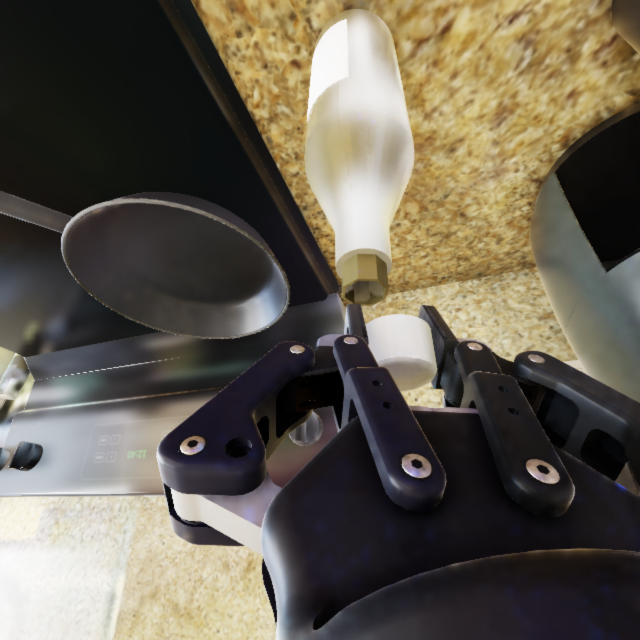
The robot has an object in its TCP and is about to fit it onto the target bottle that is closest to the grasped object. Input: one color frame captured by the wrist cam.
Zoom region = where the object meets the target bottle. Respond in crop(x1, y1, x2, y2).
crop(280, 200, 500, 420)
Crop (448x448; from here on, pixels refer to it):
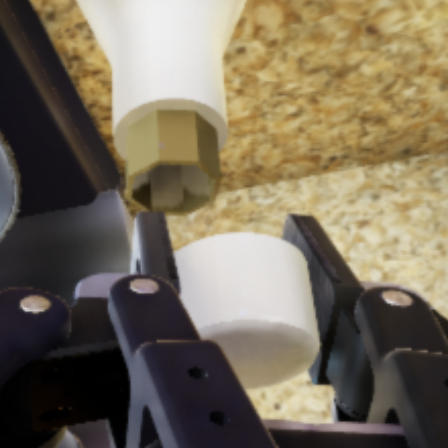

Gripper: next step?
Swing the object's tail end 4° away from the camera, pivoting on its leading end. Shift the object 12.3 mm left and 14.2 mm away from the camera. Then slide it straight on.

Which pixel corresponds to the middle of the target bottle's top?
[172, 189]

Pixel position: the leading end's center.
[232, 276]

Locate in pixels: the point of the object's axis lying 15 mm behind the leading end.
[239, 338]

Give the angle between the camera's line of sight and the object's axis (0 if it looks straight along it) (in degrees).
57°

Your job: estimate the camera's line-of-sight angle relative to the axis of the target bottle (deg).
53°

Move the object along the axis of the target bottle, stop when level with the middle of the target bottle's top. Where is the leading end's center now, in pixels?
[220, 149]

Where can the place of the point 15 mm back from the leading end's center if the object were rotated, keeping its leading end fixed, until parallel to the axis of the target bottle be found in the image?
[238, 341]
